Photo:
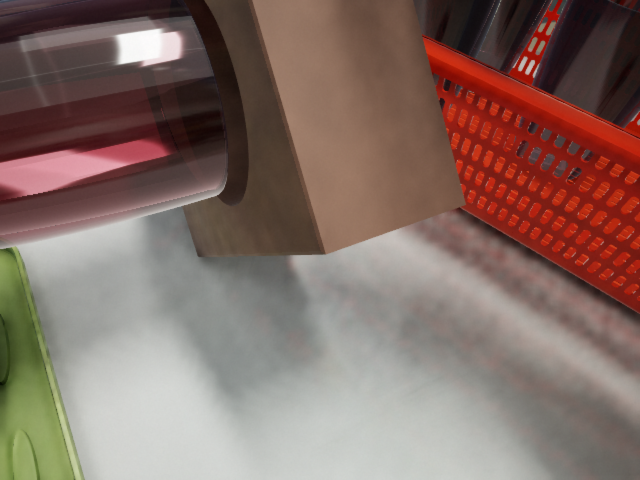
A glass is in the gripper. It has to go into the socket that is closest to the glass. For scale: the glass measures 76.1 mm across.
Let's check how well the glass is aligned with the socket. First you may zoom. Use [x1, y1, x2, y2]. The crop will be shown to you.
[0, 0, 370, 370]
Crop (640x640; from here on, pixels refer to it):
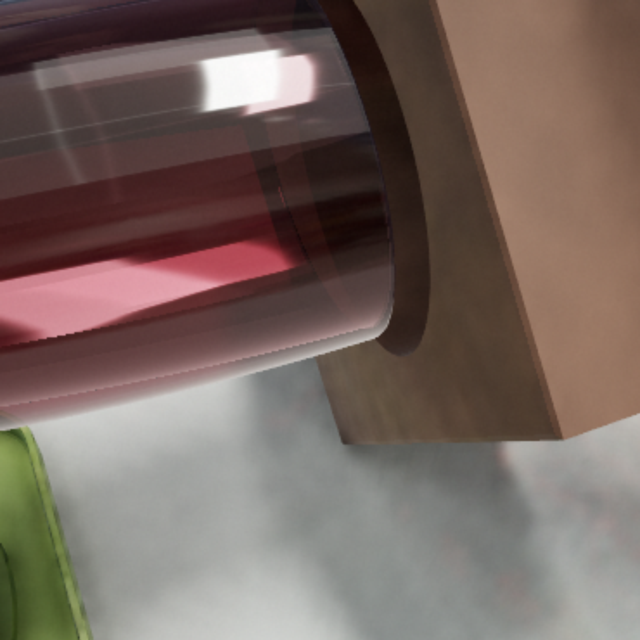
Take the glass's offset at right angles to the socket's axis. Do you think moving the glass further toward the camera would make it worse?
No
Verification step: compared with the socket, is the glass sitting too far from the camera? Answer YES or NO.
YES
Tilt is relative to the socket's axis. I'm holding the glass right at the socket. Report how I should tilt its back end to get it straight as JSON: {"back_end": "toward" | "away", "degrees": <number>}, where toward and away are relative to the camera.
{"back_end": "away", "degrees": 2}
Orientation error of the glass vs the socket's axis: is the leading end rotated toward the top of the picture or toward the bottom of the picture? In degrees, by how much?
up, 2°
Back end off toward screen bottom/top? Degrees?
Toward screen bottom, 2°
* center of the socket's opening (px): x=353, y=179
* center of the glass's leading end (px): x=318, y=165
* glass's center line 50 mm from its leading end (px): x=61, y=218
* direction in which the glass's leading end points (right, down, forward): [0.84, -0.32, 0.44]
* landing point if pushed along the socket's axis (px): x=345, y=161
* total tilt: 2°
